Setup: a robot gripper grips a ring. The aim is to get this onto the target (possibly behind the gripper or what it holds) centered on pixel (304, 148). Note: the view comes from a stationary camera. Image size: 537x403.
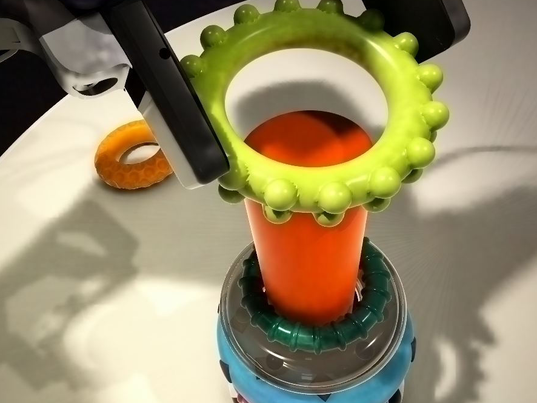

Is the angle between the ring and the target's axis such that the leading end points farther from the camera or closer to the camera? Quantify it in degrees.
12 degrees farther

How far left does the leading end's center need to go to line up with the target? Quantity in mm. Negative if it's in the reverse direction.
0

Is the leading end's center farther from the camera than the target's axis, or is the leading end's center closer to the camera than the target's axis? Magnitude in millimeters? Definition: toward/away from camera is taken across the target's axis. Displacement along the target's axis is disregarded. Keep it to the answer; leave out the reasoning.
0 mm

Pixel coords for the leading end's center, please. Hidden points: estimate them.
(302, 120)

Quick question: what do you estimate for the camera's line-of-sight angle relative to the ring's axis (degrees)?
40

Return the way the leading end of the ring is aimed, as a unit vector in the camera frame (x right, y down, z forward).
[0.01, 0.43, 0.90]

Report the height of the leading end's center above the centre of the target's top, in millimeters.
10

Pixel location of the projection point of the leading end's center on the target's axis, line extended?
(302, 120)

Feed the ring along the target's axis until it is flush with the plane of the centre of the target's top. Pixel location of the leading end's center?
(303, 148)
